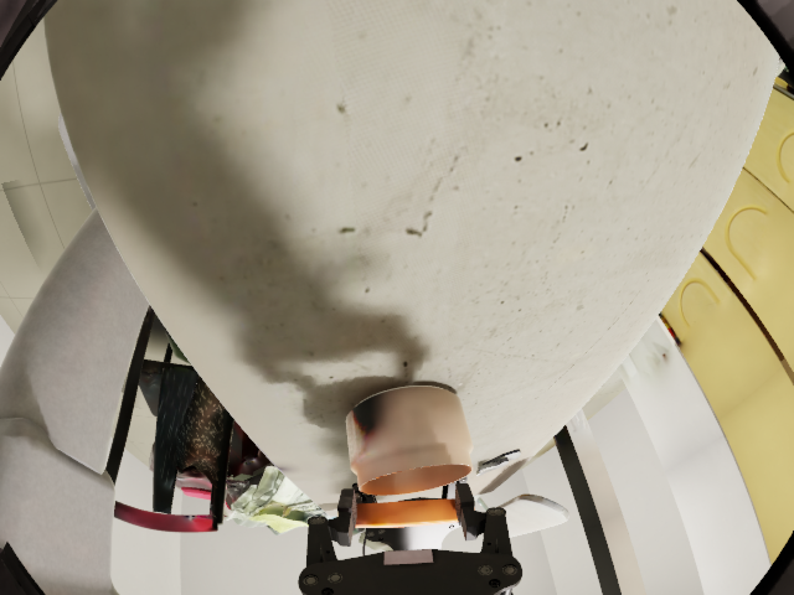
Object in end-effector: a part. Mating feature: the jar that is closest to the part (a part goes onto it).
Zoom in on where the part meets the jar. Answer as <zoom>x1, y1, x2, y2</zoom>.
<zoom>280, 345, 530, 595</zoom>
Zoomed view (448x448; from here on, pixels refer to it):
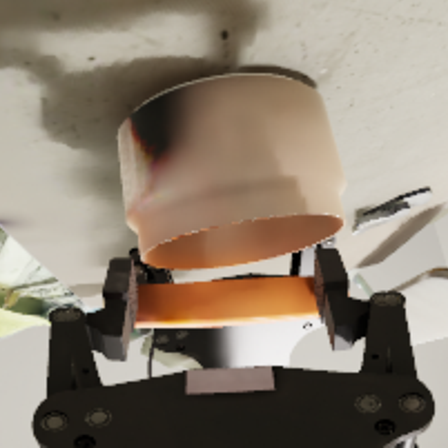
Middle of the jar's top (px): [244, 245]
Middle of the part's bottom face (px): [225, 289]
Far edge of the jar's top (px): [246, 264]
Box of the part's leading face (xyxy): [103, 275, 347, 297]
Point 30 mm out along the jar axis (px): [258, 315]
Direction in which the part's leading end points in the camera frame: [-0.05, -0.79, 0.61]
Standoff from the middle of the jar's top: 18.8 mm
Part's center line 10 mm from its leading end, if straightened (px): [230, 314]
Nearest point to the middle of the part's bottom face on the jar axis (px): [253, 289]
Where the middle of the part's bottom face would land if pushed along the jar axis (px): [217, 243]
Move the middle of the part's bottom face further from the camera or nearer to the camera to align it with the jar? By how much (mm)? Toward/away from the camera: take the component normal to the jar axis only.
Hard to tell from this view: probably between 6.0 mm further and 24.0 mm further. I'd look again from closer, or from another side.
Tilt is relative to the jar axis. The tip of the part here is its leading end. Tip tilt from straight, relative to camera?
5° toward the camera.
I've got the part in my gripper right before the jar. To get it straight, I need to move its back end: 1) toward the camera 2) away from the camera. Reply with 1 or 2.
1
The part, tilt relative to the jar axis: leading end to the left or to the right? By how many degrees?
Right, 6 degrees
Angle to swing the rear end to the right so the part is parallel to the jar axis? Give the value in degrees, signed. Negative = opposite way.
6
